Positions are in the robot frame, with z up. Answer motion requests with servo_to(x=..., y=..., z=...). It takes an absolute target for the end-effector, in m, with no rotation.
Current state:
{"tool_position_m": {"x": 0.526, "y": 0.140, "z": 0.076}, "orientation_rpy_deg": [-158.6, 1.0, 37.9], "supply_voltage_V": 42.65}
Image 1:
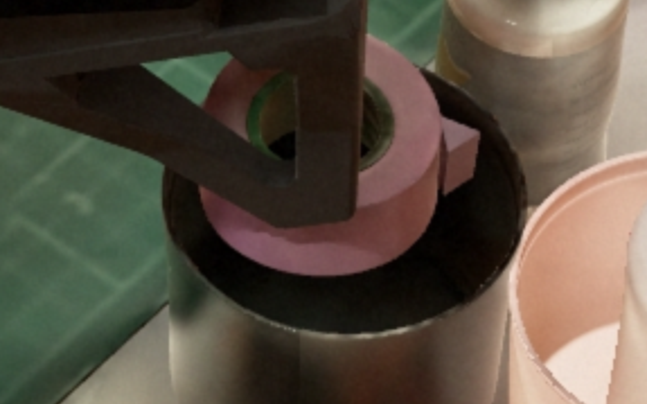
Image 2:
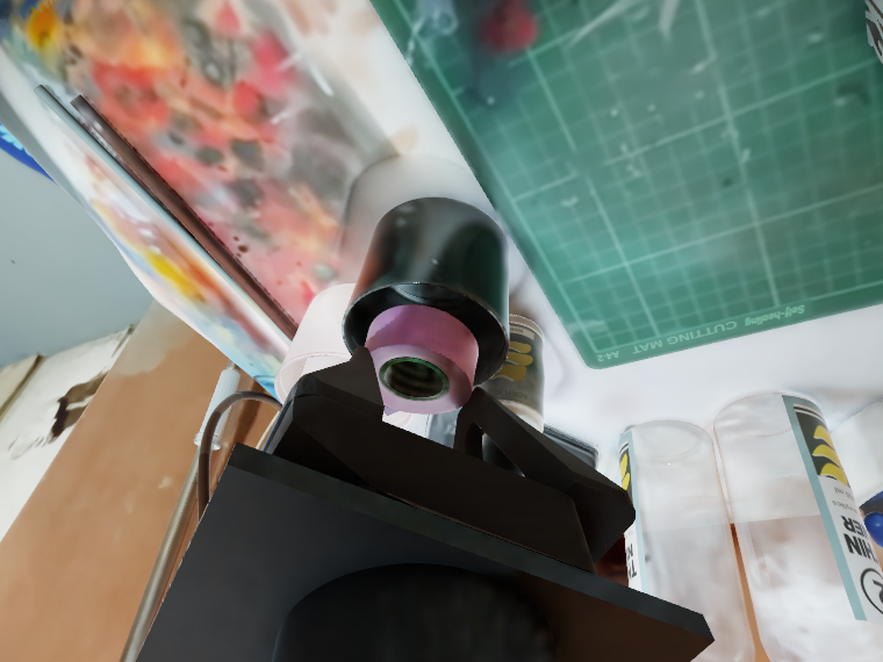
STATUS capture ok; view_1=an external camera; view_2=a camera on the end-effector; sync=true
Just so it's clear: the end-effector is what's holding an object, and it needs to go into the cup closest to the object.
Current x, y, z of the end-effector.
{"x": 0.526, "y": 0.140, "z": 0.076}

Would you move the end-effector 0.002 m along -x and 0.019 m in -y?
servo_to(x=0.524, y=0.121, z=0.076)
